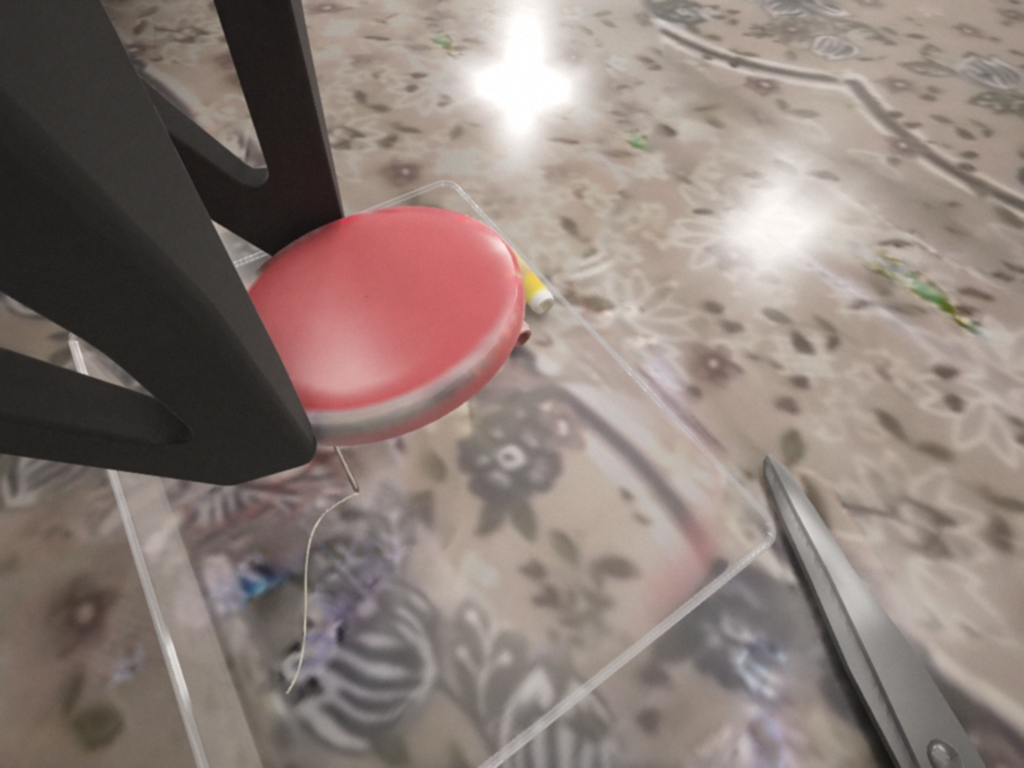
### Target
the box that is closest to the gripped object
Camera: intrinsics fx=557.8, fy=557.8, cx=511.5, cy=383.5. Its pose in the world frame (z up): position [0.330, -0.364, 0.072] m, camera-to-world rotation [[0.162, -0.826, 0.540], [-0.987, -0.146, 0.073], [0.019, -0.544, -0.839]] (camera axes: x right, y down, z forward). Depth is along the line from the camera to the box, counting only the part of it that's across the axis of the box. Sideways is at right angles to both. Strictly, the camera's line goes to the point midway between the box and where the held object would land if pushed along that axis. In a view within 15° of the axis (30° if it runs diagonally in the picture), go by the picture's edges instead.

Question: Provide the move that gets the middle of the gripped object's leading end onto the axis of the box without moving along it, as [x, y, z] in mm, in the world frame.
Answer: [-9.3, -1.9, 0.0]
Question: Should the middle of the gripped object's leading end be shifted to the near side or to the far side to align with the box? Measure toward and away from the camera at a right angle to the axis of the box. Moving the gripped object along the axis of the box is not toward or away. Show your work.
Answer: Lower end at (378, 321), box at (389, 420)
Gap along the axis ≈ 15.4 mm
Pushed straight in, it lands at (393, 375)
Its miss has a component of 42.1 px to the far side
Scale that way ≈ 4.7 px/mm
Offset = 42.1 / 4.7 = 9.0 mm
Final answer: Near side
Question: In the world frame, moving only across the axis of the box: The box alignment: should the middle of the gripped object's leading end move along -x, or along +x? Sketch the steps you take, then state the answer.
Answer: Move right ≈ -3.0 mm, along [0.50, -0.86, 0.00]
Move to the far side ≈ -9.0 mm, along [0.86, 0.50, 0.00]
x: -3.0 × 0.5 + -9.0 × 0.86 = -9.2 mm
Final answer: -x
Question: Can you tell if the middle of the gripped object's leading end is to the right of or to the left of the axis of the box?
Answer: Right
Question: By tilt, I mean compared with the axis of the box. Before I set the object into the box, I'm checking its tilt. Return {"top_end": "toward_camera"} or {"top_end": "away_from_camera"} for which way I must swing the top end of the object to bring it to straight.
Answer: {"top_end": "toward_camera"}
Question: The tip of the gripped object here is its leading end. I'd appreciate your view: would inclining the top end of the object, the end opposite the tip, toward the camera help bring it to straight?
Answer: Yes
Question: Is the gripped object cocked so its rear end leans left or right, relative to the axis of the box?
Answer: Left
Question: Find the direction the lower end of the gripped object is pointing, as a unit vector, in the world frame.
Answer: [-0.06, -0.17, -0.98]
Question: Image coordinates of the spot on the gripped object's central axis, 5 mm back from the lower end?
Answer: (367, 299)
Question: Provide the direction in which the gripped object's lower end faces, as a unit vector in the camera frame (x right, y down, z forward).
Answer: [0.14, 0.61, 0.78]
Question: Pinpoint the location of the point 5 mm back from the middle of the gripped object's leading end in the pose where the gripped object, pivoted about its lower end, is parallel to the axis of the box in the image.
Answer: (372, 300)
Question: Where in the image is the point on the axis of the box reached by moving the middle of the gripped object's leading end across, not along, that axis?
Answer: (372, 370)
